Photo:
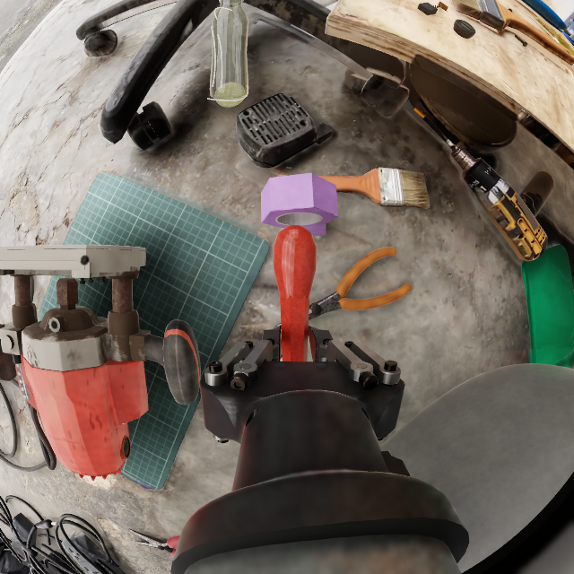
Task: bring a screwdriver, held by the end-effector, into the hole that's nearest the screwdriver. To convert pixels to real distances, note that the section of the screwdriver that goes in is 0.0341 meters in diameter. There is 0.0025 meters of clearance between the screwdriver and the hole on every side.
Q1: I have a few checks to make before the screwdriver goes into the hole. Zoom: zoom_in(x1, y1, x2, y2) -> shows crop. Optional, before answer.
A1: zoom_in(170, 180, 410, 420)
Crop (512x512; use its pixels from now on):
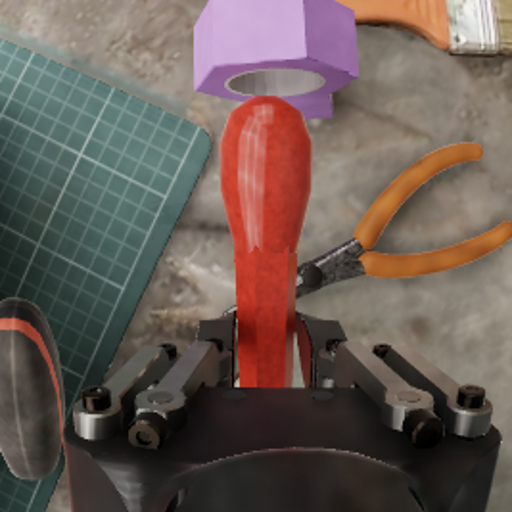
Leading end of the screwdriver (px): [265, 100]
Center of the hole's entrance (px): [274, 83]
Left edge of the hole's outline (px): [228, 85]
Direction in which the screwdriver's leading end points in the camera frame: [0.00, -1.00, 0.04]
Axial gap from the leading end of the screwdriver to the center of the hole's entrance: 13.6 mm
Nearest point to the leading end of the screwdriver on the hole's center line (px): [276, 114]
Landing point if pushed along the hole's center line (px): [264, 66]
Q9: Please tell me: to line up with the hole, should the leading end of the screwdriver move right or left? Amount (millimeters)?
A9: Right, 3.9 mm
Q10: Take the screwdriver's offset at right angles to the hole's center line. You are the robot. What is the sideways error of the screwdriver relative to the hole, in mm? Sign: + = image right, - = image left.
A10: -3.9 mm
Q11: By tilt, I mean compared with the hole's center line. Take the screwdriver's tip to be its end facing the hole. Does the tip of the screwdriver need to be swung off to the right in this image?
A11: No.
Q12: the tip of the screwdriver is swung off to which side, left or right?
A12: right
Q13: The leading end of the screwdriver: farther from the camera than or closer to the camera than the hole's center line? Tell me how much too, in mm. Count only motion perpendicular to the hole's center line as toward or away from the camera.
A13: Can't tell exactly from this view: probably between 33.0 mm closer and 20.0 mm closer. I'd look again from closer, or from another side.
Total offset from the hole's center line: 24.7 mm
